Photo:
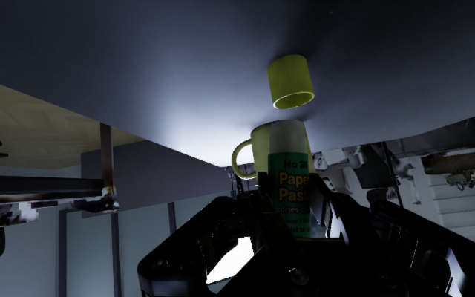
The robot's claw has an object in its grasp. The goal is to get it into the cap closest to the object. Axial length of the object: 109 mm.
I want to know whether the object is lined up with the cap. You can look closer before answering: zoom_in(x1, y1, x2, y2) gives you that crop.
zoom_in(190, 60, 370, 240)
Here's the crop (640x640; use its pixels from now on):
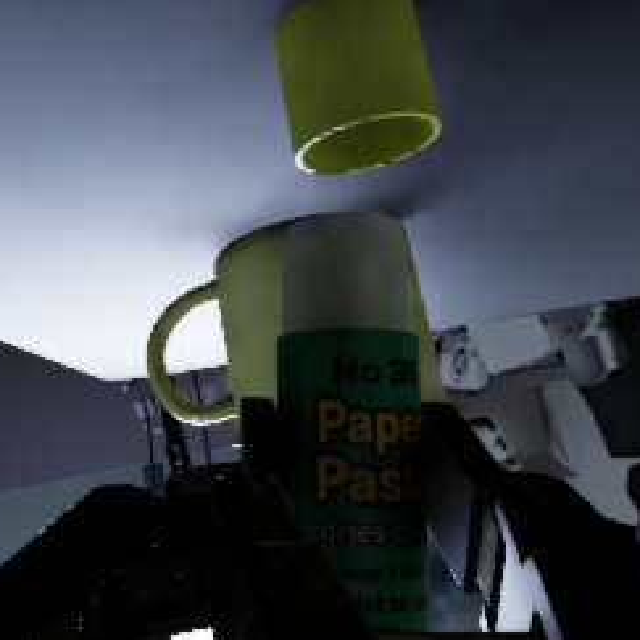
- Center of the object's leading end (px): [343, 227]
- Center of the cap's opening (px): [367, 146]
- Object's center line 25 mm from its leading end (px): [345, 340]
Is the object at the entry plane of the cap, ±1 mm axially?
No
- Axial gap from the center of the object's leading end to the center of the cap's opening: 14.0 mm
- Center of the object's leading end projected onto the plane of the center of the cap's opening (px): [331, 167]
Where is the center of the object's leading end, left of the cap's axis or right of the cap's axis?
Left
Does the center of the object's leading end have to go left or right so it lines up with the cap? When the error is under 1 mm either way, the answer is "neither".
Right
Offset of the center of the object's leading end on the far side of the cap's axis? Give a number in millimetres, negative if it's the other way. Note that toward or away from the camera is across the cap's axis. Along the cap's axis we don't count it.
+7.8
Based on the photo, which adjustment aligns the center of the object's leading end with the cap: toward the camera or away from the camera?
Toward
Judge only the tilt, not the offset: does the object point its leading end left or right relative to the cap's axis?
Right
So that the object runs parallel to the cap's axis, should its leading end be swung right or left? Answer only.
Left
